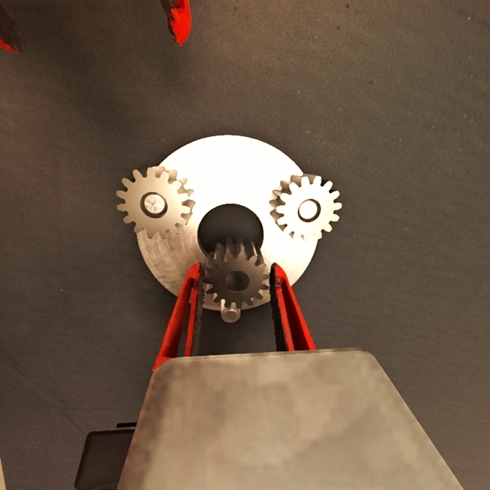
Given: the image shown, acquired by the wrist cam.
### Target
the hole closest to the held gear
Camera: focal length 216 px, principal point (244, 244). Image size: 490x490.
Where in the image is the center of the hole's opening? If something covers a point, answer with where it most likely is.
(231, 236)

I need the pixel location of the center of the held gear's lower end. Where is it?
(236, 263)

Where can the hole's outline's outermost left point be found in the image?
(197, 240)

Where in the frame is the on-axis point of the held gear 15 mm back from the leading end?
(236, 273)

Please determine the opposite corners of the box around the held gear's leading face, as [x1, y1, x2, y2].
[207, 237, 263, 288]

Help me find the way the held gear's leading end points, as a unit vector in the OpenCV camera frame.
[-0.07, -0.36, 0.93]

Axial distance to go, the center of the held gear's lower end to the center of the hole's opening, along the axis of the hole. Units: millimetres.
11 mm

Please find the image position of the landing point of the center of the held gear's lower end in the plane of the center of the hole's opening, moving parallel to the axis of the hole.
(235, 257)

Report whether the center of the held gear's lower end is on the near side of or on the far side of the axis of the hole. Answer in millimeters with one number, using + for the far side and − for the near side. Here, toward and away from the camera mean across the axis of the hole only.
18

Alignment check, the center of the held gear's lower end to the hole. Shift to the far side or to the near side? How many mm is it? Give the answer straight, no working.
near side, 18 mm

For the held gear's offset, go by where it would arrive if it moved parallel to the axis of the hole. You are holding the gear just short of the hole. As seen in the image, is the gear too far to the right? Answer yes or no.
Yes

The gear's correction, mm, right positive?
-1 mm

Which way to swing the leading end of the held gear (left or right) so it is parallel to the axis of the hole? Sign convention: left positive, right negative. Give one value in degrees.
1
